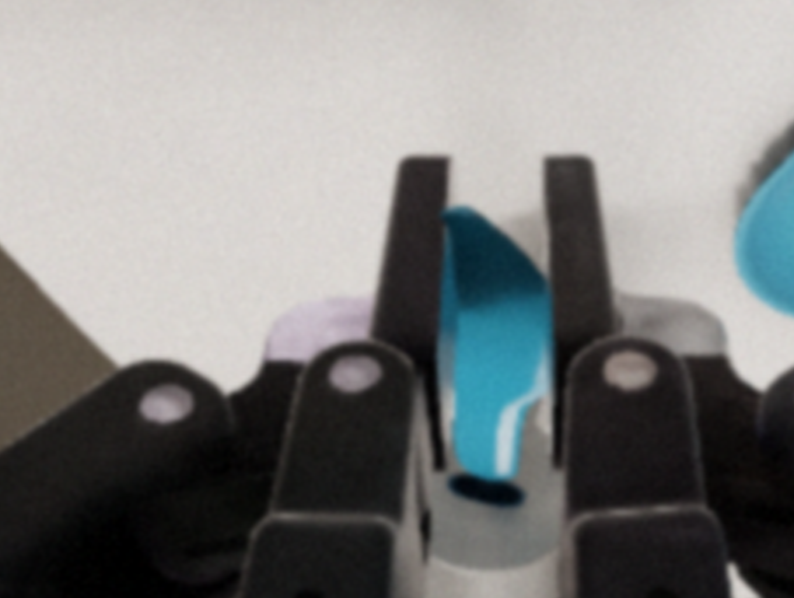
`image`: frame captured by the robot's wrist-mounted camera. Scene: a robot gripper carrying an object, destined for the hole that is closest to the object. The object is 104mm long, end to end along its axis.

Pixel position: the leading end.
[487, 474]
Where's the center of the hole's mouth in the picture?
[486, 490]
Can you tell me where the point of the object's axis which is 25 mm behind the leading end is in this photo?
[488, 435]
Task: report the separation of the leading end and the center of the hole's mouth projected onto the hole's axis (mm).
3.7 mm
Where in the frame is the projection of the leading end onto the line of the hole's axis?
[485, 482]
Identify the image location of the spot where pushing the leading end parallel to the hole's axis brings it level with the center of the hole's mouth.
[487, 481]
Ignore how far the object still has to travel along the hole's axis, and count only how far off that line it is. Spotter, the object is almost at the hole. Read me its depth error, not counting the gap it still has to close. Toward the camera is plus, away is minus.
-1.8 mm
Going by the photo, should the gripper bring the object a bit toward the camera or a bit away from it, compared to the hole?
A bit toward the camera, 1.8 mm.
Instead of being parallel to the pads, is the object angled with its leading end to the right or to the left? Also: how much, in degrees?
left, 2°
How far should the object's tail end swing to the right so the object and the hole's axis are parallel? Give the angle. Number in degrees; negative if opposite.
-1
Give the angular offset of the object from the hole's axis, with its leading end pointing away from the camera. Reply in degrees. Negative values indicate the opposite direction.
7
